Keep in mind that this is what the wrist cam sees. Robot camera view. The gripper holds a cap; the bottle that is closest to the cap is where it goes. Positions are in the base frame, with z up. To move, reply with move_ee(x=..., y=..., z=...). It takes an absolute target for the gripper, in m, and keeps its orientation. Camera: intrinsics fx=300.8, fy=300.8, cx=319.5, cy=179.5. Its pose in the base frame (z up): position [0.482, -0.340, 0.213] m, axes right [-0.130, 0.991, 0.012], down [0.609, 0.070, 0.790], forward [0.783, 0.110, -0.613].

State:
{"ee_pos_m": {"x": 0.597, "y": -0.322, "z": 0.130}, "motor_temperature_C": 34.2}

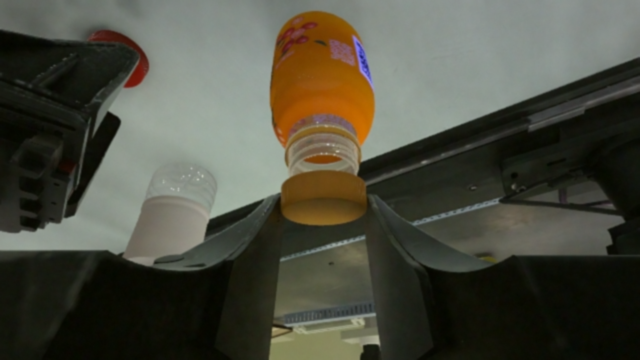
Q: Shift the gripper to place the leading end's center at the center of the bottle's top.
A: move_ee(x=0.599, y=-0.321, z=0.120)
